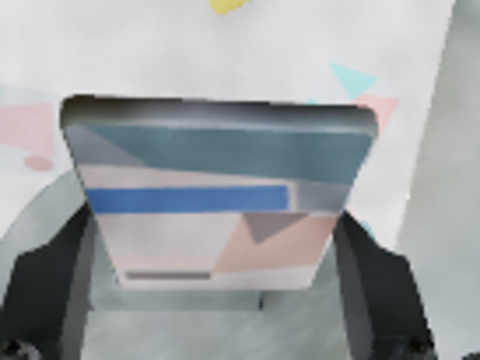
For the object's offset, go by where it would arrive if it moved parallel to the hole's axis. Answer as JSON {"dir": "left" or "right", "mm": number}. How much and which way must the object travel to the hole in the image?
{"dir": "left", "mm": 15}

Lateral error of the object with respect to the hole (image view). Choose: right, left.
Right

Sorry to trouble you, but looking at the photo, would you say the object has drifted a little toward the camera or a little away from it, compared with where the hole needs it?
toward

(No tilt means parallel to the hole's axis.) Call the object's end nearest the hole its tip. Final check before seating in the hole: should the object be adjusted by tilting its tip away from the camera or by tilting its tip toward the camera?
It should be adjusted by tilting its tip 1.5° toward the camera.

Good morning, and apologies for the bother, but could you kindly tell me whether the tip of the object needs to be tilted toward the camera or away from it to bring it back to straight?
Toward

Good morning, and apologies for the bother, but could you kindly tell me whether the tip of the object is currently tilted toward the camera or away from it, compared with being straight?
Away
